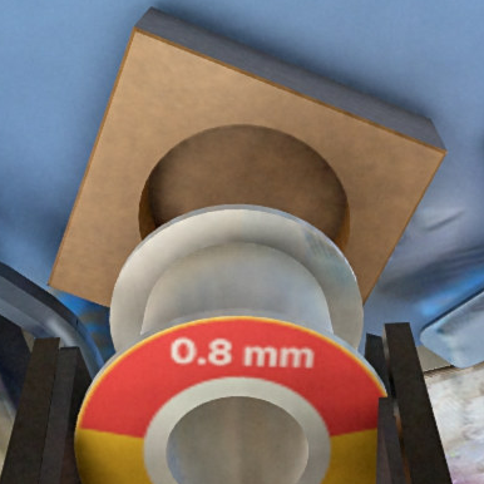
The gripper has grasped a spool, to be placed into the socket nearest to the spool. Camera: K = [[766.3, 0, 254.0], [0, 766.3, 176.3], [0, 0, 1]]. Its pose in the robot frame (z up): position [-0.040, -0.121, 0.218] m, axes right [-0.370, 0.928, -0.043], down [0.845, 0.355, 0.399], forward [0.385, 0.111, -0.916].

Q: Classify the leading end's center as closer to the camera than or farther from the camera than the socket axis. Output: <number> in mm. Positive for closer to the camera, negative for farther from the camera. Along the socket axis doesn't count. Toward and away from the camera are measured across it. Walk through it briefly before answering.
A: Leading end at x=237, y=317, socket at x=243, y=224
Gap along the axis ≈ 34.0 mm
Pushed straight in, it lands at x=246, y=237
Its miss has a component of 12.6 px farther from the camera
Scale that way ≈ 3.71 px/mm
Offset = 12.6 / 3.71 = 3.4 mm
=> -3.4
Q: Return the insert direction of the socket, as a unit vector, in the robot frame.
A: [0.00, 0.00, -1.00]
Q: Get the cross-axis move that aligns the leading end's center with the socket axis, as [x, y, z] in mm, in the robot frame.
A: [-3.0, -1.8, 0.0]
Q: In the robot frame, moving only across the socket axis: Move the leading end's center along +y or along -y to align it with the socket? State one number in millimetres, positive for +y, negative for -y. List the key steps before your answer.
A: Move right ≈ -0.9 mm, along [-0.27, 0.96, 0.00]
Move farther from the camera ≈ -3.4 mm, along [0.96, 0.27, 0.00]
y: -0.9 × 0.96 + -3.4 × 0.27 = -1.8 mm
=> -1.8
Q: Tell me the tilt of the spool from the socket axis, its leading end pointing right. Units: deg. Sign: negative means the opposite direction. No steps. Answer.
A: -4
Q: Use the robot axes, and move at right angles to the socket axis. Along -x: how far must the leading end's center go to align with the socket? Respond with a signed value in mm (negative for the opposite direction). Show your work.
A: Move right ≈ -0.9 mm, along [-0.27, 0.96, 0.00]
Move farther from the camera ≈ -3.4 mm, along [0.96, 0.27, 0.00]
x: -0.9 × -0.27 + -3.4 × 0.96 = -3.0 mm
=> 3.0
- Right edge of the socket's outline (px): x=349, y=236
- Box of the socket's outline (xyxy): [139, 124, 350, 314]
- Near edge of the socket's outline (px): x=255, y=125
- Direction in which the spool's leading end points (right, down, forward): [-0.02, -0.38, 0.92]
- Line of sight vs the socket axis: 27 degrees
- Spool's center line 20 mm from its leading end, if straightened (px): x=229, y=382
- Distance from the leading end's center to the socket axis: 3.5 mm
